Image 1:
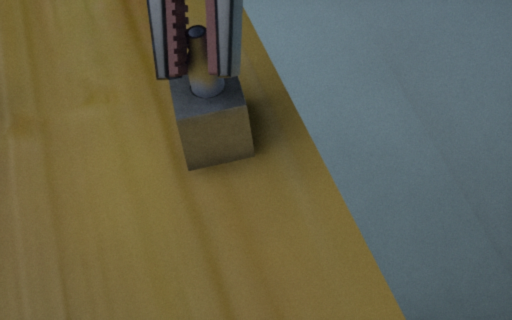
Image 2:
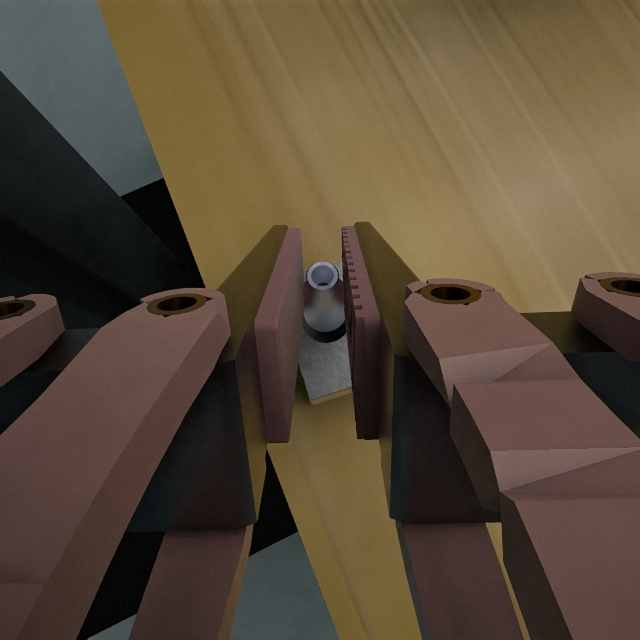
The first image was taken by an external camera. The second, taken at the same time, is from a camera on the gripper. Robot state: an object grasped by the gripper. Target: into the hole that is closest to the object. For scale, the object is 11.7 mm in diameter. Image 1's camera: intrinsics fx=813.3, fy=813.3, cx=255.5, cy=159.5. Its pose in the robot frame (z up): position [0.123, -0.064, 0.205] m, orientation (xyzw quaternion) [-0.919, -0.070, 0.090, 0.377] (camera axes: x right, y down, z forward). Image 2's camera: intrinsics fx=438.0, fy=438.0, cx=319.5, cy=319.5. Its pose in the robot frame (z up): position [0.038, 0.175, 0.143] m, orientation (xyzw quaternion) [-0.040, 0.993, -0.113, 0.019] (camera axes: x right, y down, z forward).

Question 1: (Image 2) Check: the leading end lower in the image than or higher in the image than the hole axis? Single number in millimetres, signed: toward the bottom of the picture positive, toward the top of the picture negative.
-1.7
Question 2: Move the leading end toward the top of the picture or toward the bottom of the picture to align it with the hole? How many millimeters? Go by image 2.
down, 1.7 mm
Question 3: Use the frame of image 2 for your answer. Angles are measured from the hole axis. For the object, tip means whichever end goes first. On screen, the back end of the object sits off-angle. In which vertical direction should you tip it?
Down
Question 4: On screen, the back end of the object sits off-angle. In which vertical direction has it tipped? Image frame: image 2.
Up
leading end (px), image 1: [208, 86]
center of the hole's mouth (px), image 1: [208, 85]
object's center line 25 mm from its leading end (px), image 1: [196, 31]
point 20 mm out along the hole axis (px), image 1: [199, 39]
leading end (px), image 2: [325, 311]
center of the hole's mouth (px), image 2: [326, 318]
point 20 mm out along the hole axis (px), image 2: [324, 298]
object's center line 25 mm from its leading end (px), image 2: [322, 275]
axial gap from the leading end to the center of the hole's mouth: 1.1 mm
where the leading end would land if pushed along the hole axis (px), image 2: [325, 312]
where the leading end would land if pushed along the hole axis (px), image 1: [208, 88]
